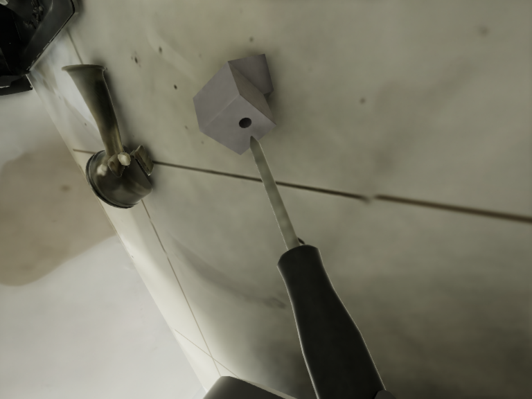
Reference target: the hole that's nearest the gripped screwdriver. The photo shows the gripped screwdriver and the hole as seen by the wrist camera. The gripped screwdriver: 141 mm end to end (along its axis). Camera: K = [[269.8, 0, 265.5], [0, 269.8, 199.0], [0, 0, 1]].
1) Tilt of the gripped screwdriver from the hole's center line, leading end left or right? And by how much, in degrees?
1 deg left

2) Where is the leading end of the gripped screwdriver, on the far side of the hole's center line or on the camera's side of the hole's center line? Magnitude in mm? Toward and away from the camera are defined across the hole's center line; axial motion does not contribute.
3 mm to the far side

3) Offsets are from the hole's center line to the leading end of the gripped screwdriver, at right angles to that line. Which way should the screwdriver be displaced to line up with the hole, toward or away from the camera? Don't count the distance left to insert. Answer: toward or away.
toward

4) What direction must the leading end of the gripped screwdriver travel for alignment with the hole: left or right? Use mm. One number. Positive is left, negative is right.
1
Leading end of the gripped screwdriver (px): (251, 136)
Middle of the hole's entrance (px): (245, 122)
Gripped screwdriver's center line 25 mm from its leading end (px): (266, 176)
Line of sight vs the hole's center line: 42 deg
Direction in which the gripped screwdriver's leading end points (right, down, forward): [-0.29, -0.81, 0.52]
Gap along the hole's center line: 7 mm
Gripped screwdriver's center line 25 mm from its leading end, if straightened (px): (265, 176)
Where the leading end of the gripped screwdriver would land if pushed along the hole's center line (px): (248, 127)
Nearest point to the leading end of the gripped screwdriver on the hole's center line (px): (248, 132)
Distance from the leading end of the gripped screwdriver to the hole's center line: 3 mm
